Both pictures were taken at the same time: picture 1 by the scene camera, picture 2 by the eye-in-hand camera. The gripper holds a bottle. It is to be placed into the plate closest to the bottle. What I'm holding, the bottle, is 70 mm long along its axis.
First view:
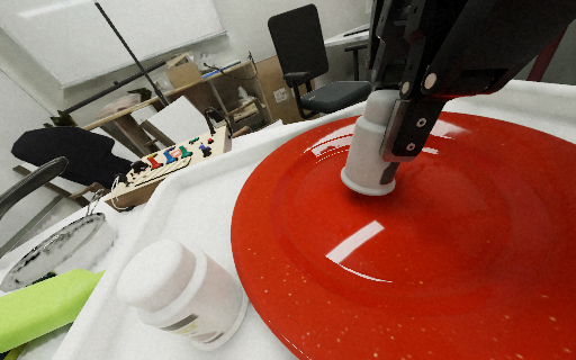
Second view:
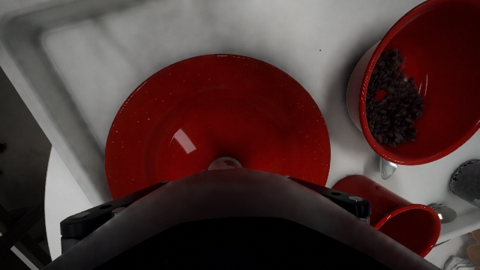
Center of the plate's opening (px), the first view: x=370, y=184
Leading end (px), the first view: x=366, y=179
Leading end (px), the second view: x=225, y=175
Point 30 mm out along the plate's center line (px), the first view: x=371, y=157
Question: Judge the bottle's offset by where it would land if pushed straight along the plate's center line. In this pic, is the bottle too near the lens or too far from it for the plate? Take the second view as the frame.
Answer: Too far
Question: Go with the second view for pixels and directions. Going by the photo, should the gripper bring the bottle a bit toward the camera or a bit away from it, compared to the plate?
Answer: A bit toward the camera, 3 mm.
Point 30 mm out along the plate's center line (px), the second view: x=228, y=183
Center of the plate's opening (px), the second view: x=227, y=170
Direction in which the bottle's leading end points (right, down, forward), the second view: [-0.10, 0.00, 1.00]
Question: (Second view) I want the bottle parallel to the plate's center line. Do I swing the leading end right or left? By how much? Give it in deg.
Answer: 0.6° left
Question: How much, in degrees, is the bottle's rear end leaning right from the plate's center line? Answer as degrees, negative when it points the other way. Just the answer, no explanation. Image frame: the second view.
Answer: -0.6
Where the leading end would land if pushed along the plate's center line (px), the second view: x=225, y=173
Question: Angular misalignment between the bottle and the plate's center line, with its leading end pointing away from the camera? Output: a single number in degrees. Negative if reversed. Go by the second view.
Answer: +15.2
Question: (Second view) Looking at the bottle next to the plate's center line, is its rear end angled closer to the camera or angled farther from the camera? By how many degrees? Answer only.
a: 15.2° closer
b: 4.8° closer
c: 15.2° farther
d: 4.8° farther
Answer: a
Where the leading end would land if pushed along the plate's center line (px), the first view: x=366, y=183
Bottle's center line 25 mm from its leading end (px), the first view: x=374, y=154
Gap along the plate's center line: 6 mm
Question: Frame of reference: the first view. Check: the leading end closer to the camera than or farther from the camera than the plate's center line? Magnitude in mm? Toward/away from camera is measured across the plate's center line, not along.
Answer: 1 mm farther
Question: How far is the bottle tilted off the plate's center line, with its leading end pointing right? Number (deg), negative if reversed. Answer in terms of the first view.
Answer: -14.0
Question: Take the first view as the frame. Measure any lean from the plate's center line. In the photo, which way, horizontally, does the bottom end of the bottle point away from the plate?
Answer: Left
